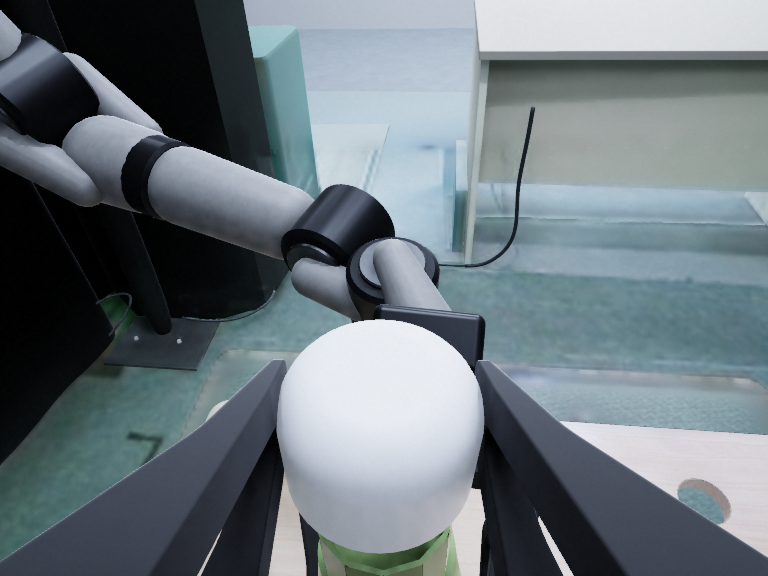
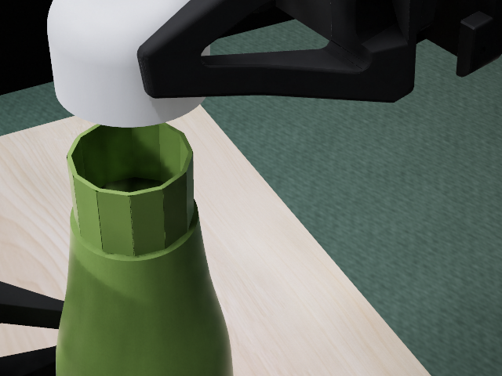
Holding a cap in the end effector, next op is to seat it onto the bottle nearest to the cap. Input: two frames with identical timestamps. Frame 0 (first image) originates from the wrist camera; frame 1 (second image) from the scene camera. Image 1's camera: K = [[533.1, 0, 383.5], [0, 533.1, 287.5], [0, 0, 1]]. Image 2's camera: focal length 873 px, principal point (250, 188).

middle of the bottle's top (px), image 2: (130, 153)

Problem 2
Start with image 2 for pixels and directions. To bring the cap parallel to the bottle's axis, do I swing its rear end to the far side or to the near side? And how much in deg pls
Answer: 3° to the near side

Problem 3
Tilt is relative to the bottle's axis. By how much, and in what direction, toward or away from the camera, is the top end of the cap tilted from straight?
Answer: 3° away from the camera

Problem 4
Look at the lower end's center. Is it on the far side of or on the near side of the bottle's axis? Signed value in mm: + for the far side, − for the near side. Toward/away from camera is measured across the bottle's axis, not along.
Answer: 1.0
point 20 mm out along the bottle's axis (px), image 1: (380, 459)
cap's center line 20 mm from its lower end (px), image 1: (381, 405)
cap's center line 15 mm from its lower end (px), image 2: (130, 36)
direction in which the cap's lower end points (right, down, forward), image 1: [-0.02, 0.75, 0.66]
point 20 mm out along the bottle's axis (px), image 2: (126, 98)
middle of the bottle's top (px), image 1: (383, 501)

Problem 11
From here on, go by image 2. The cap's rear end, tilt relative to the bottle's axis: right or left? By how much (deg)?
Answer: 1° left
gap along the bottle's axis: 24.2 mm

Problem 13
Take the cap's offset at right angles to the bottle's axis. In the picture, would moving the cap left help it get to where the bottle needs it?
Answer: Yes

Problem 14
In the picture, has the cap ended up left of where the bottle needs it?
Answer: No
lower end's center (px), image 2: (133, 84)
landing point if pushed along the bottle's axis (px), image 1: (383, 509)
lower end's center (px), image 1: (379, 458)
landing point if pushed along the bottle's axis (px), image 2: (137, 150)
